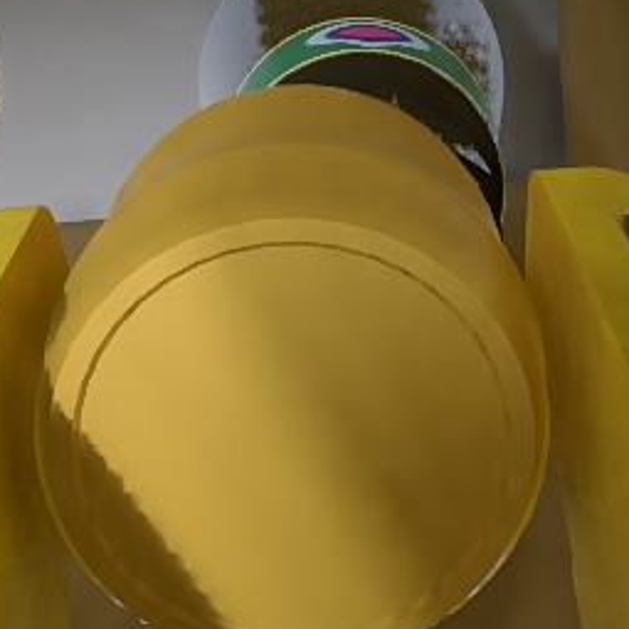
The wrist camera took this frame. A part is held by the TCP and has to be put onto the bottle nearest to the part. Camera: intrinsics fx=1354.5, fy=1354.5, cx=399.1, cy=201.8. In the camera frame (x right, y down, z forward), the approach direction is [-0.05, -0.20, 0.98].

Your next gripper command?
Swing the part's tail end 3° up in the image, pivoting on its leading end. Shift the part 6.5 mm right and 2.6 mm down in the image. Then push it straight on.

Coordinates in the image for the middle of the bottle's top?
[372, 251]

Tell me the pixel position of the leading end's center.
[302, 279]

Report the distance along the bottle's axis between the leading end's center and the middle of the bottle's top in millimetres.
Unclear when looking along the axis: about 15 to 30 mm. A side view would help.

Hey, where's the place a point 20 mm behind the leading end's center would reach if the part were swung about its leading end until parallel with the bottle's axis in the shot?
[295, 352]

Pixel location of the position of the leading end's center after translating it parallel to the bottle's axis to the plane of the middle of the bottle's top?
[307, 227]

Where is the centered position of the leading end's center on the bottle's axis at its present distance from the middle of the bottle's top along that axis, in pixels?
[379, 307]
